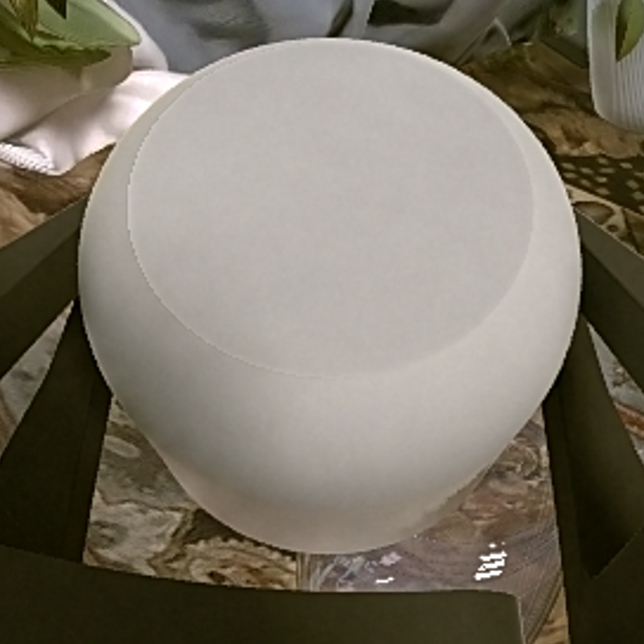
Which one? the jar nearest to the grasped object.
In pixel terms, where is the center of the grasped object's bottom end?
(328, 377)
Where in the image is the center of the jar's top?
(459, 441)
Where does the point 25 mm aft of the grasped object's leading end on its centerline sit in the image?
(328, 327)
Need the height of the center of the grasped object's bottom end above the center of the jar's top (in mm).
24
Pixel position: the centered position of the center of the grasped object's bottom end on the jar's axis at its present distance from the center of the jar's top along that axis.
(475, 368)
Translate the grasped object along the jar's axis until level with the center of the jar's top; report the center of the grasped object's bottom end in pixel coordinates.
(326, 450)
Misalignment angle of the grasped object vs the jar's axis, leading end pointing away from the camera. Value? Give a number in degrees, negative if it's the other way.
25
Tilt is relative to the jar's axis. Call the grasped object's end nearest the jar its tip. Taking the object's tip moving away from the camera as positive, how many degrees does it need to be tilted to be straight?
-25°
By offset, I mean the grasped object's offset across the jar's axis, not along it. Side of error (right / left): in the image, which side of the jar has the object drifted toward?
Left
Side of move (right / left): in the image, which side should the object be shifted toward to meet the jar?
Right
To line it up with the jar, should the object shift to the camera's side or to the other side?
the other side
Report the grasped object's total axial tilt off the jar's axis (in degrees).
25
